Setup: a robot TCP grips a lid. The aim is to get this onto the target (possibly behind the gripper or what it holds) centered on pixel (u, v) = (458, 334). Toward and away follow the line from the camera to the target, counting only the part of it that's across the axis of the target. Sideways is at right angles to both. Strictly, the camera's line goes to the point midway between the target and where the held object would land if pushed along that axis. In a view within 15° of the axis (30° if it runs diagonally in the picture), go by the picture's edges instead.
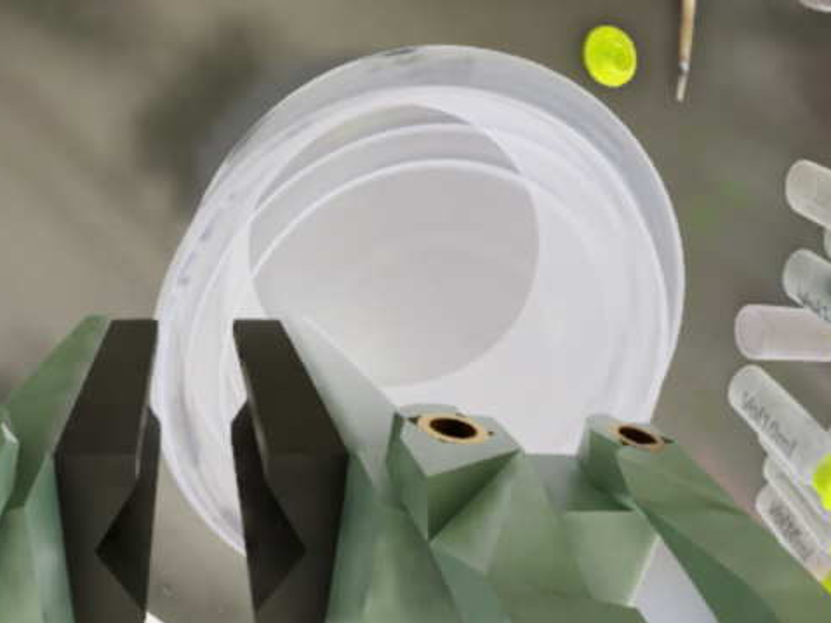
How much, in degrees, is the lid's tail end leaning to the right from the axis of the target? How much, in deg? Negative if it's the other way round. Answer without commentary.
6.2

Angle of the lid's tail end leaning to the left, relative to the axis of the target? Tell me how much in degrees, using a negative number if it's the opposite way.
-6.2

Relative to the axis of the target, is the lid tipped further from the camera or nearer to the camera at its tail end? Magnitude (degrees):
0.5° nearer

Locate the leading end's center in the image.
(436, 379)

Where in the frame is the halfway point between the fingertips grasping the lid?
(196, 384)

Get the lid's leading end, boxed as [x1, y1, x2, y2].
[150, 85, 659, 591]

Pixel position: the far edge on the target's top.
(548, 507)

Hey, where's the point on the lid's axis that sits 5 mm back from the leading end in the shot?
(446, 391)

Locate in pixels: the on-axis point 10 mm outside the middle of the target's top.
(474, 359)

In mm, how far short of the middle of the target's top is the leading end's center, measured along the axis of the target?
8 mm

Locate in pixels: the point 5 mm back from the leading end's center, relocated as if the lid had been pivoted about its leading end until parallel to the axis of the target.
(444, 393)

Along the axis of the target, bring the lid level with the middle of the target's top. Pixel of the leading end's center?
(425, 357)
